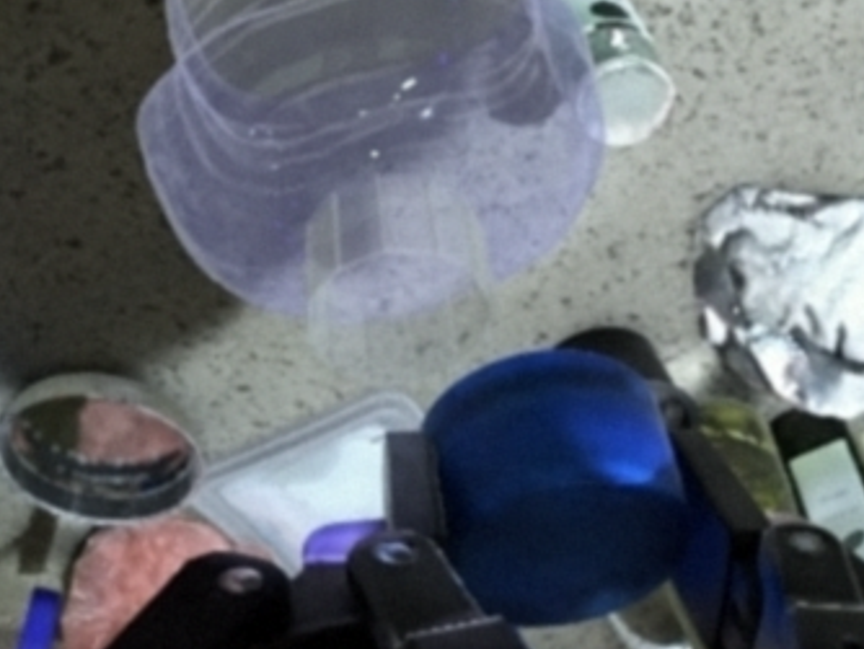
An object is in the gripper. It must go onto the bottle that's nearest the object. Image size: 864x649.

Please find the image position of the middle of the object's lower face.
[538, 432]
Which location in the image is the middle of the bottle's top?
[401, 321]
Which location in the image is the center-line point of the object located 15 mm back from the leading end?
[552, 503]
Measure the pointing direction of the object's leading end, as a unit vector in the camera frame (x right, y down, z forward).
[-0.05, -0.73, 0.68]
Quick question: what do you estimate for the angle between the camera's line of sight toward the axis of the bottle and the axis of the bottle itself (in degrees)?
45
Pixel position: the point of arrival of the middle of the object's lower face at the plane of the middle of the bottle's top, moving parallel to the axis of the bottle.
[512, 317]
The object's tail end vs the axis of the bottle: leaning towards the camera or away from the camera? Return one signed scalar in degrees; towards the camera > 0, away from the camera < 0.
1
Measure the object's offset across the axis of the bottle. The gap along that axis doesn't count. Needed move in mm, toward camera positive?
4 mm
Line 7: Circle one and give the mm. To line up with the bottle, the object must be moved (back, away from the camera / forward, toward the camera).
Forward, toward the camera, 4 mm
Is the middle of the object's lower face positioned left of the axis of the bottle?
No
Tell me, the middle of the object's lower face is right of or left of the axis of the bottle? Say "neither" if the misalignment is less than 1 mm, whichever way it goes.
Right
